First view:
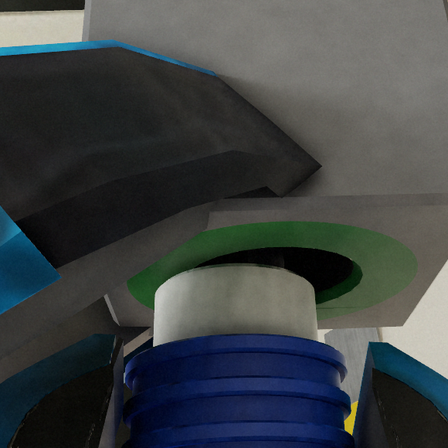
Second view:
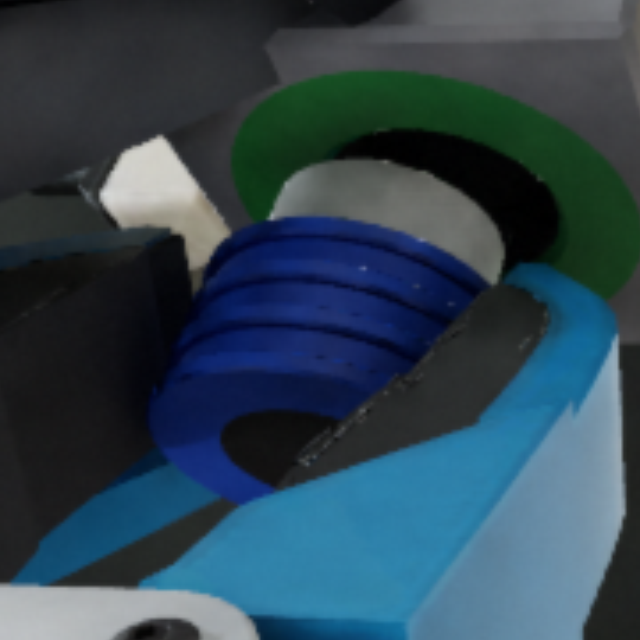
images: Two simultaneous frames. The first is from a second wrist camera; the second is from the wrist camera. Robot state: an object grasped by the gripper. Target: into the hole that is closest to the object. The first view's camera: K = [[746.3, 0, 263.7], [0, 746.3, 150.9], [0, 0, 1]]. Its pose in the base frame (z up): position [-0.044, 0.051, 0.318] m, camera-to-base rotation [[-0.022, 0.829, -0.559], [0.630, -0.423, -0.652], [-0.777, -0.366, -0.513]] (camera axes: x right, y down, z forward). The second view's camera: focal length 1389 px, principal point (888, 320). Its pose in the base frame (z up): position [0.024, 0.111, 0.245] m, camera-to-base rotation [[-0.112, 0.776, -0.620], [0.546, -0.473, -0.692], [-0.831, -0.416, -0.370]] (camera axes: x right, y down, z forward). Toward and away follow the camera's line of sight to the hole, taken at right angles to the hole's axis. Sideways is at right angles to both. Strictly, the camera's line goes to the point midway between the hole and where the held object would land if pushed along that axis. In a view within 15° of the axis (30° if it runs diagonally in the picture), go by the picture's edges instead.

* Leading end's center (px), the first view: (235, 292)
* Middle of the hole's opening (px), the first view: (271, 281)
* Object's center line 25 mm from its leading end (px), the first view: (237, 421)
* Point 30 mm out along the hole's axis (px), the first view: (283, 438)
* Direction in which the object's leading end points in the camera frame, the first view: [-0.04, -0.86, 0.52]
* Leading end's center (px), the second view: (394, 228)
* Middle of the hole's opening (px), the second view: (441, 213)
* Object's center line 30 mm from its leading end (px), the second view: (337, 401)
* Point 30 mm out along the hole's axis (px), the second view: (395, 387)
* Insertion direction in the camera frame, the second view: [0.02, -0.82, 0.58]
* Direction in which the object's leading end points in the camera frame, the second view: [0.05, -0.81, 0.59]
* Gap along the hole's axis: 0.13 cm
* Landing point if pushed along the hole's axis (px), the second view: (396, 221)
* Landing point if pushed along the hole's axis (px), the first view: (234, 286)
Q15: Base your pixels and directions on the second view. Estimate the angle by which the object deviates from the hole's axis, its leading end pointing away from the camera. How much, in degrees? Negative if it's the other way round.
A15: 0
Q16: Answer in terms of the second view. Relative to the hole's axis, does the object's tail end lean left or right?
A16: Left
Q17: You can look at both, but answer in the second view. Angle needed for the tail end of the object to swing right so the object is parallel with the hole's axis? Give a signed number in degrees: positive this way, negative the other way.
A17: +2
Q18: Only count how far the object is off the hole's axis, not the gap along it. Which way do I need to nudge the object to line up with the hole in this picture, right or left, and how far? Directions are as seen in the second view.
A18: Right, 5.8 mm
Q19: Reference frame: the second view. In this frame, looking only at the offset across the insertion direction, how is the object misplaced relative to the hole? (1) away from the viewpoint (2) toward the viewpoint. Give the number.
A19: 1
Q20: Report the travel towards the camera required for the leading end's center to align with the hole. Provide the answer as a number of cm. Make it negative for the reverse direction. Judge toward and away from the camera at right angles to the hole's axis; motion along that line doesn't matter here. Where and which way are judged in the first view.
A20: +0.14
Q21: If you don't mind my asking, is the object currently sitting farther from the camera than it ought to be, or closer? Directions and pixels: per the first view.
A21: farther
